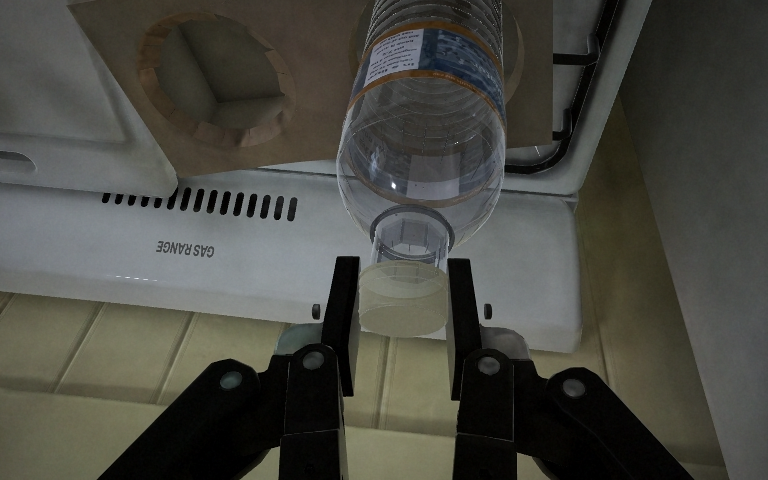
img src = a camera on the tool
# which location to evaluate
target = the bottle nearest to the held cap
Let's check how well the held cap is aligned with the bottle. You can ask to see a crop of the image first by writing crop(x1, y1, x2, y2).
crop(300, 200, 450, 350)
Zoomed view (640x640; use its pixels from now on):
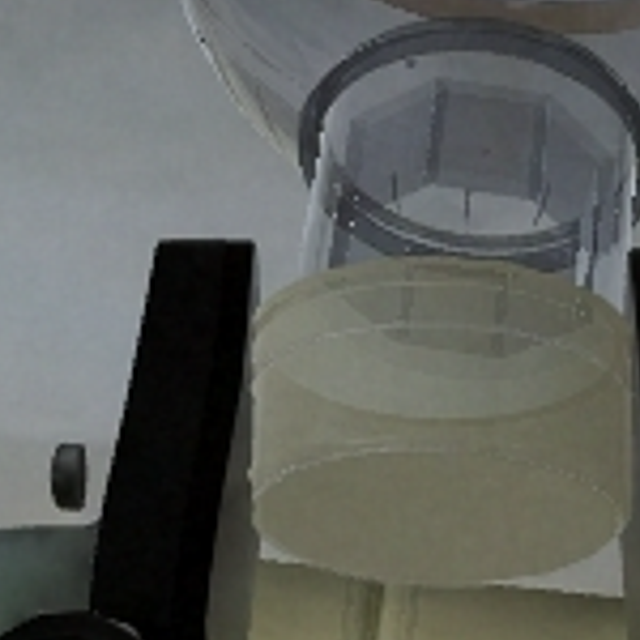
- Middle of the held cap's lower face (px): [439, 346]
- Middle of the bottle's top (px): [464, 269]
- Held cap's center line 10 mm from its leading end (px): [436, 478]
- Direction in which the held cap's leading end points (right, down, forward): [0.04, -0.87, 0.50]
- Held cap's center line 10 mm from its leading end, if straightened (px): [425, 463]
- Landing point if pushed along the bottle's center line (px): [453, 230]
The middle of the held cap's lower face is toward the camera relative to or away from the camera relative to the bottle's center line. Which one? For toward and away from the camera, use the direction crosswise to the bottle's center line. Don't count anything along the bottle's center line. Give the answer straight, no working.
Toward
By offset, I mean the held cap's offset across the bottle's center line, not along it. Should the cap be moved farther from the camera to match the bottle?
Yes
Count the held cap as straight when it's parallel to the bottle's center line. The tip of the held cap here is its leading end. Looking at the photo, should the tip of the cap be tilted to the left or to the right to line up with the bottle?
To the right.
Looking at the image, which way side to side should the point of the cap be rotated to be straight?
Right
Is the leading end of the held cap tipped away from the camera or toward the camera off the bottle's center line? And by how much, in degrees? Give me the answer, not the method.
Toward, 11.5°
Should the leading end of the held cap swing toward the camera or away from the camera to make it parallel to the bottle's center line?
Away
